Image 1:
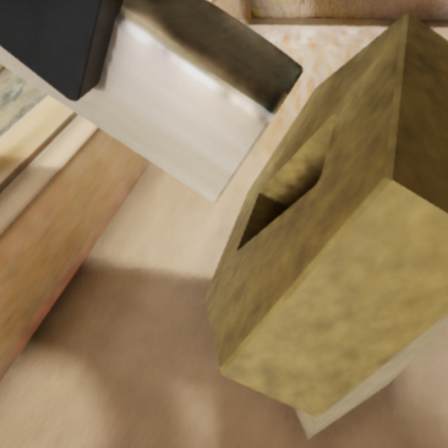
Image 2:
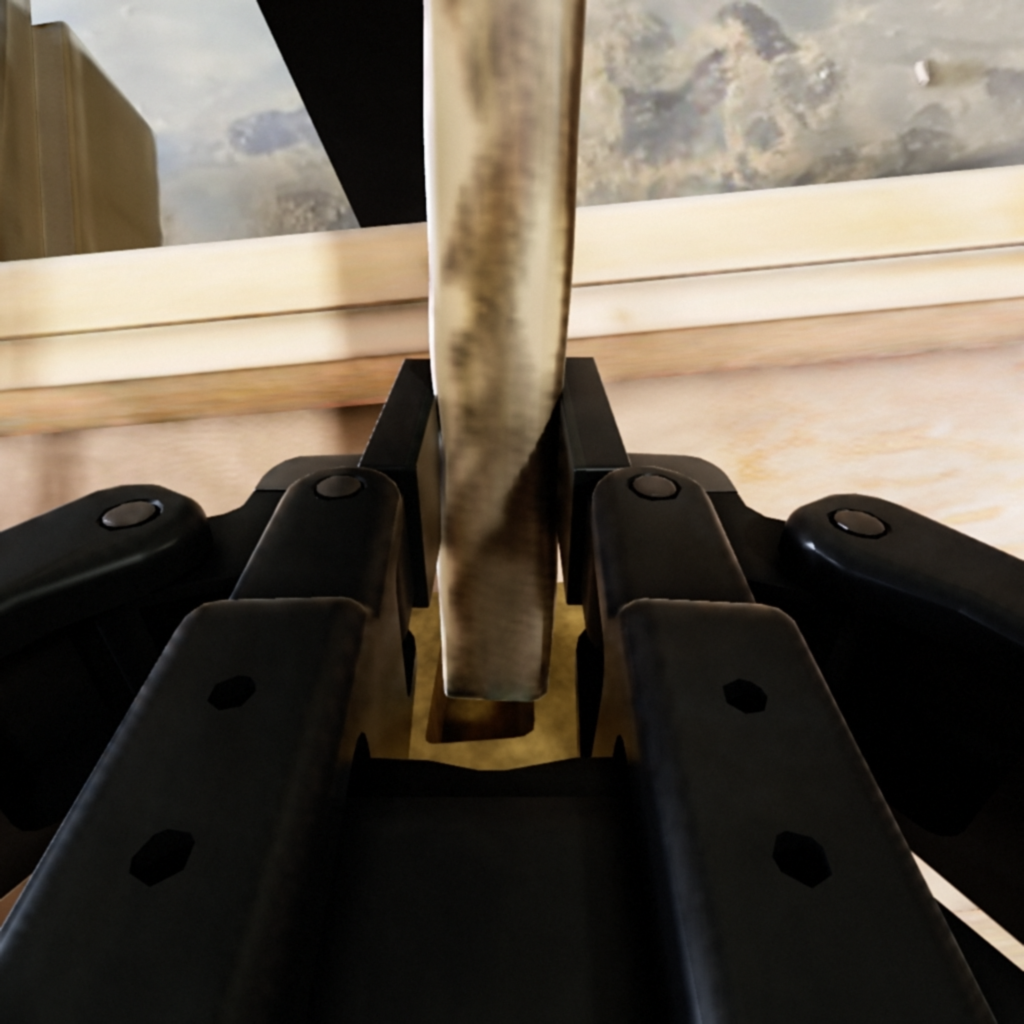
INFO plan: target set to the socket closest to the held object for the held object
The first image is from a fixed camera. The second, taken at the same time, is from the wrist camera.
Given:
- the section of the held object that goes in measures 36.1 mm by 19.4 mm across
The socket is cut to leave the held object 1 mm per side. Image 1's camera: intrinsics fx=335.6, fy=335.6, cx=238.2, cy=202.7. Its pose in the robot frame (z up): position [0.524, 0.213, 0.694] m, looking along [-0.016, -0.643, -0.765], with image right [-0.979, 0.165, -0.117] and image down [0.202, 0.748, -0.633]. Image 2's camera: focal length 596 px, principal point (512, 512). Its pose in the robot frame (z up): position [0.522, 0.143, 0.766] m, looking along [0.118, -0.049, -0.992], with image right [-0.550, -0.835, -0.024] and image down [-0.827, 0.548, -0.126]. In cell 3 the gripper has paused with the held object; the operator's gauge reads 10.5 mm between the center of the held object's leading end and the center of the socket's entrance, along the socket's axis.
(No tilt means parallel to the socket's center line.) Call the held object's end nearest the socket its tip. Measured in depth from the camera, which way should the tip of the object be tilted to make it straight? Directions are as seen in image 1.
Away from the camera

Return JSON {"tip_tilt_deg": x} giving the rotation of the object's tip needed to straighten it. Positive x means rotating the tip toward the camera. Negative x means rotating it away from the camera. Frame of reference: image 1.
{"tip_tilt_deg": -6}

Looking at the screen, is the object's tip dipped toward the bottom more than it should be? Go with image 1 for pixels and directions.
Yes

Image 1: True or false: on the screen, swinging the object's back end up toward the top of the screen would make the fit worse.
True

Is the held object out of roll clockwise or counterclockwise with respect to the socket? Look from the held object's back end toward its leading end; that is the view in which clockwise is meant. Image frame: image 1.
clockwise

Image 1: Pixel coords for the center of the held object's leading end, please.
(256, 142)

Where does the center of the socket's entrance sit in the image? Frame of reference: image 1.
(281, 188)

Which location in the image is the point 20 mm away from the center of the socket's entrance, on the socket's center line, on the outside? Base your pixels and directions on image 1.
(206, 145)

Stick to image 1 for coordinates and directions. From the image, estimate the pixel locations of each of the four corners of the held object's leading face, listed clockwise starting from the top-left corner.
(310, 60), (273, 118), (215, 204), (246, 155)

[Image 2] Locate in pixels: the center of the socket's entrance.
(483, 673)

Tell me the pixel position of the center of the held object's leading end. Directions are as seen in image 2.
(502, 642)

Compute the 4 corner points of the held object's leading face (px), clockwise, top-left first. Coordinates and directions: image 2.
(465, 594), (550, 598), (551, 705), (440, 699)

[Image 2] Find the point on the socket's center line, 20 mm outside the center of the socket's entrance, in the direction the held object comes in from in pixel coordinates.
(472, 594)

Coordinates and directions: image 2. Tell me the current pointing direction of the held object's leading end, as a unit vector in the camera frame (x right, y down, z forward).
[-0.02, 0.92, 0.38]

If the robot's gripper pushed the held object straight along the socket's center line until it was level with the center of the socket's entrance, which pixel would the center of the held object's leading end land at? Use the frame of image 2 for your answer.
(507, 683)

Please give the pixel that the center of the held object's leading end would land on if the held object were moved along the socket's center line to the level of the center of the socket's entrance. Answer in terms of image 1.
(294, 164)

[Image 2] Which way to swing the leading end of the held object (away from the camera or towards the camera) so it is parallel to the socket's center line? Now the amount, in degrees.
away, 1 deg
